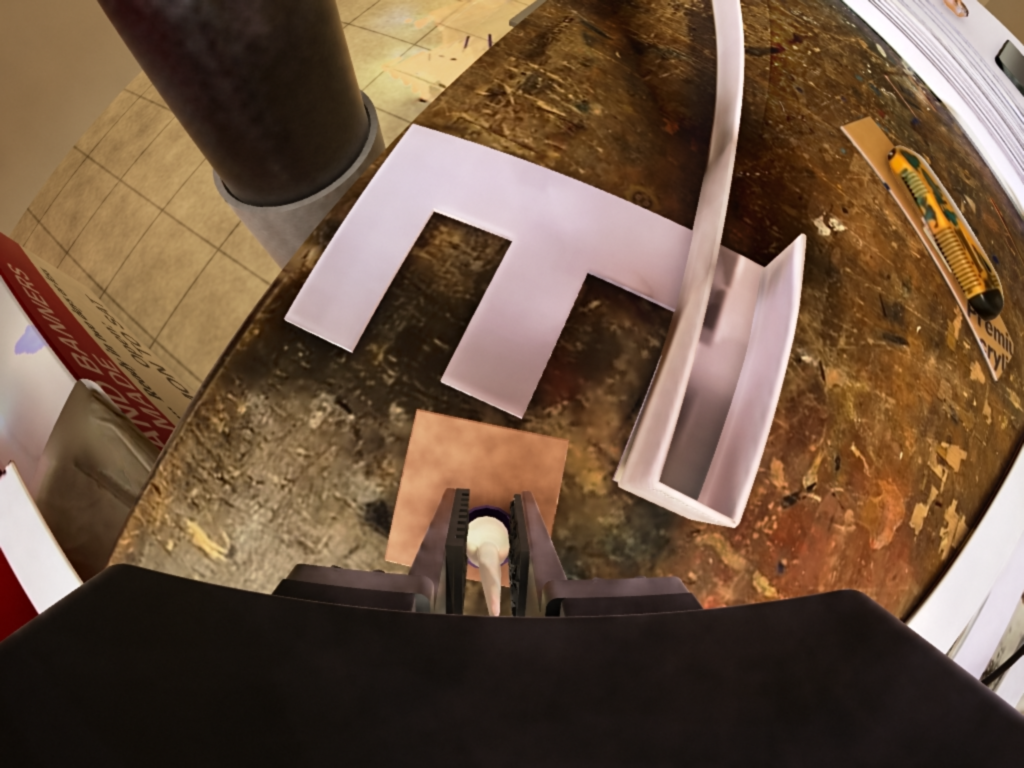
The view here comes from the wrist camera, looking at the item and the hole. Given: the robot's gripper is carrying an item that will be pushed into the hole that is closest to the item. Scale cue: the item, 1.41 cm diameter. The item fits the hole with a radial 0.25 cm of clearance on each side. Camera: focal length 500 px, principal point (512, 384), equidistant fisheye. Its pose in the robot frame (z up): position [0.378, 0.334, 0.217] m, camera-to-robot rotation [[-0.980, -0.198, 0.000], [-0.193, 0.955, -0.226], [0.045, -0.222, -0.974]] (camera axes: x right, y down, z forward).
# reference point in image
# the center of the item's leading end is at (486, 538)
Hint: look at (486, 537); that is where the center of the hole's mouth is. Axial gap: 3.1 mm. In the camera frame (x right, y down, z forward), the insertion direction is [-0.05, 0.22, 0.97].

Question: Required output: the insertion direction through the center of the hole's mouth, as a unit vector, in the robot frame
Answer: [0.00, 0.00, -1.00]
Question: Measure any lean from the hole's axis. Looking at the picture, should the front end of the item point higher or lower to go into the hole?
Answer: lower
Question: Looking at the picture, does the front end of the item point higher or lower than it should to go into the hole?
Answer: higher
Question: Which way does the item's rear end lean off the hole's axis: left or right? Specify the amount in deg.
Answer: Right, 1°
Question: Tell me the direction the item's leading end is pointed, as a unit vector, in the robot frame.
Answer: [0.04, -0.07, -1.00]
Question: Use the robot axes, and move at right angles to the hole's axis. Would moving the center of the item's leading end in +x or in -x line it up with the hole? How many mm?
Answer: -x, 0.1 mm
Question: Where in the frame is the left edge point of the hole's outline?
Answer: (456, 537)
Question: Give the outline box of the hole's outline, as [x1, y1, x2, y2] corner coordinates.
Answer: [457, 508, 516, 566]
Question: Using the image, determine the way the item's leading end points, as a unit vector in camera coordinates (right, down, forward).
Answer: [-0.07, 0.14, 0.99]
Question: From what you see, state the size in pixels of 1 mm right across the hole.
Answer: 3.1
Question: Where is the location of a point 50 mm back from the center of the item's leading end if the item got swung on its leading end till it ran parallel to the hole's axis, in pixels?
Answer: (484, 557)
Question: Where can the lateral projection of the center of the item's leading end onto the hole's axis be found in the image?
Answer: (486, 538)
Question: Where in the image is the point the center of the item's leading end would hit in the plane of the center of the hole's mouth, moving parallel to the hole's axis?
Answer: (486, 537)
